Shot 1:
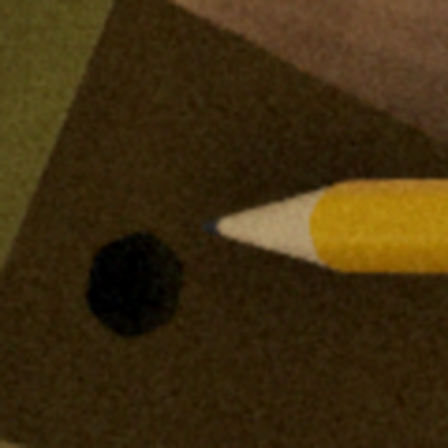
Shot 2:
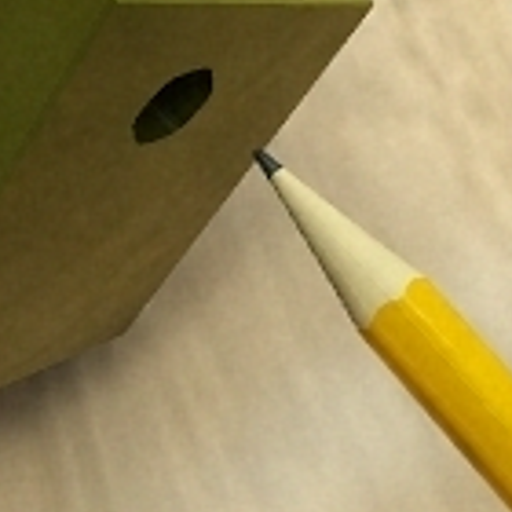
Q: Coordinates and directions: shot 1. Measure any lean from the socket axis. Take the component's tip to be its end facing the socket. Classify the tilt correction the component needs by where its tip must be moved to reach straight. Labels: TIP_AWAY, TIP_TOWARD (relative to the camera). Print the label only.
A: TIP_AWAY
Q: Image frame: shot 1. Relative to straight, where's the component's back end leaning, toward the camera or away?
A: It's leaning away from the camera.
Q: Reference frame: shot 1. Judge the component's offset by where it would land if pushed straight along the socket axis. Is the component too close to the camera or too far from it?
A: Too far
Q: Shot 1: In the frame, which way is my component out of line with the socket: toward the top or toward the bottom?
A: top
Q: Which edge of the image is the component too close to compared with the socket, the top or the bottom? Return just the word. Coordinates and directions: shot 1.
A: top
